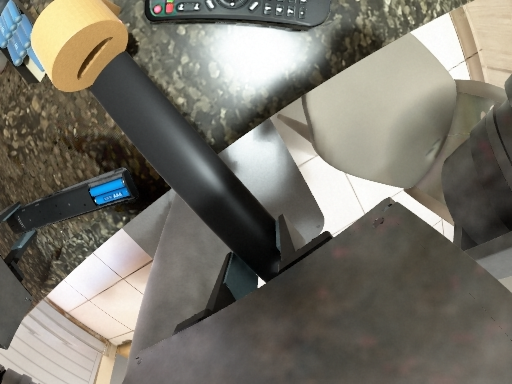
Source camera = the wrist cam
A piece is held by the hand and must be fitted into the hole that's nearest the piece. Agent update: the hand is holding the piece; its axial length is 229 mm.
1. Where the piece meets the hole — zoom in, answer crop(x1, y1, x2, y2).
crop(0, 0, 280, 280)
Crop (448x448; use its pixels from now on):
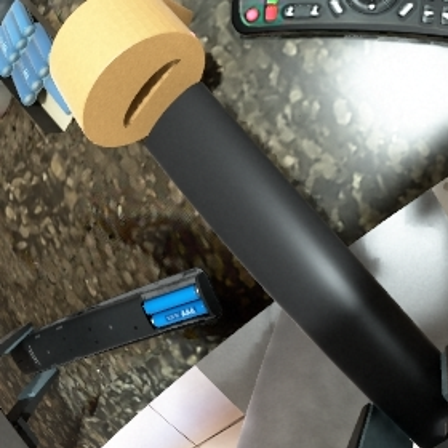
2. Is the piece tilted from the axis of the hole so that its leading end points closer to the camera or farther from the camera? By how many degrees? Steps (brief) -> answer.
If it were straight, the piece would be seen about 56° from end-on
It's seen about 60° from end-on
Its back end leans 60 - 56 = 4° farther from the camera, so its leading end points closer to the camera
Answer: 4 degrees closer
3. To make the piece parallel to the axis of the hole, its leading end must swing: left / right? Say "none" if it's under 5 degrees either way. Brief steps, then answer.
Leading end at [167, 114]
50 mm back along its center line: [235, 196]
If it were straight, that would be at [233, 194]
The difference has a component of 1.0 px right
At about 2.55 px/mm, that's 1.0 / 2.55 = 0.4 mm
Its back end leans asin(0.4 / 50) = 0° that way
Answer: none
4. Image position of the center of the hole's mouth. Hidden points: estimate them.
[146, 92]
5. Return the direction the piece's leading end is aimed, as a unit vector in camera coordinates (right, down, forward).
[-0.64, -0.73, -0.23]
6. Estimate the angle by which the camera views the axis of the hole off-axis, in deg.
51
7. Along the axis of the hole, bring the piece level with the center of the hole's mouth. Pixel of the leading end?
[148, 90]
